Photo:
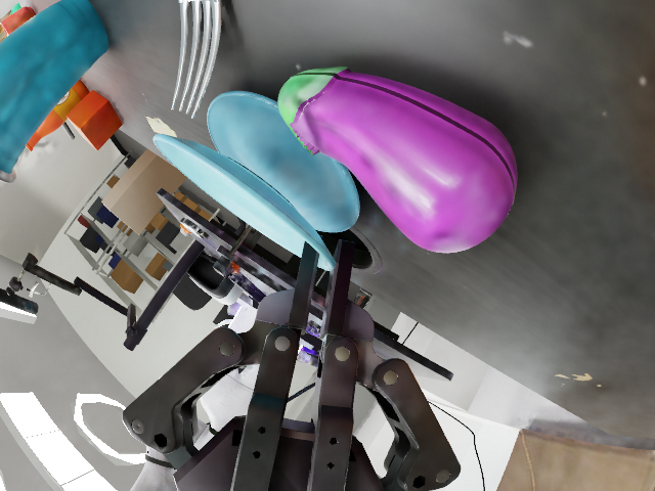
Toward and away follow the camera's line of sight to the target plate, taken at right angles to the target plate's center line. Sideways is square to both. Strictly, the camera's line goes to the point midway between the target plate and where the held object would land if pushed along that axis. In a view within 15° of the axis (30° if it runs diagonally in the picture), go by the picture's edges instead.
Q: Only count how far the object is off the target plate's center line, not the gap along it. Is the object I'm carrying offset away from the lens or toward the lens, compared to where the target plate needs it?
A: It's offset toward the lens.
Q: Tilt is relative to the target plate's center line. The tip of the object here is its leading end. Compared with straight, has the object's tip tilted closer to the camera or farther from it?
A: Closer to the camera.
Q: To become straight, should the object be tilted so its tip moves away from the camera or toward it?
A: It should be tilted so its tip moves away from the camera.
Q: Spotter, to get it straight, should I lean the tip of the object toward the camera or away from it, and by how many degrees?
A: Away from the camera, 9°
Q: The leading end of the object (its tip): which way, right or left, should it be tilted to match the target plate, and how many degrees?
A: Right, 4°
